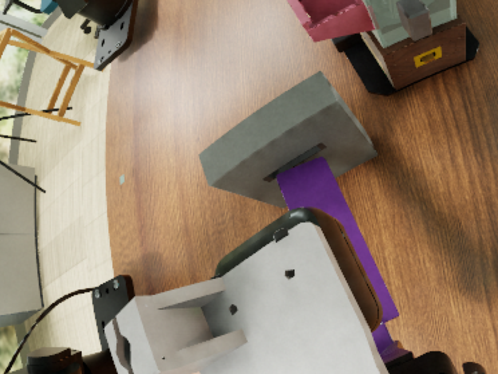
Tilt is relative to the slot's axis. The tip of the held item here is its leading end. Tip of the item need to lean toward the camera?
Yes

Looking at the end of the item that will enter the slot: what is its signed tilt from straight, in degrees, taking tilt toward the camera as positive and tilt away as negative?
-7°

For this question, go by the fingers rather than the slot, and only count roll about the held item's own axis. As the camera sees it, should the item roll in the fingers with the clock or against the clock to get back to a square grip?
against the clock

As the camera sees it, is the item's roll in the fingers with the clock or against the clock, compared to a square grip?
with the clock

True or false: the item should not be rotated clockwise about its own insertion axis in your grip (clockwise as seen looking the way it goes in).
True

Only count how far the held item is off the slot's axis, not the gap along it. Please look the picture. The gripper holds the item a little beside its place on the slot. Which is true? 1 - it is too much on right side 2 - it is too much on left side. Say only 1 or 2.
1

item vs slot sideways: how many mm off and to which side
2.4 mm, right

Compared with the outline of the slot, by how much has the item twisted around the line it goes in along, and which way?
Clockwise, 20°.

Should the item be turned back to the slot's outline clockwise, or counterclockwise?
counterclockwise
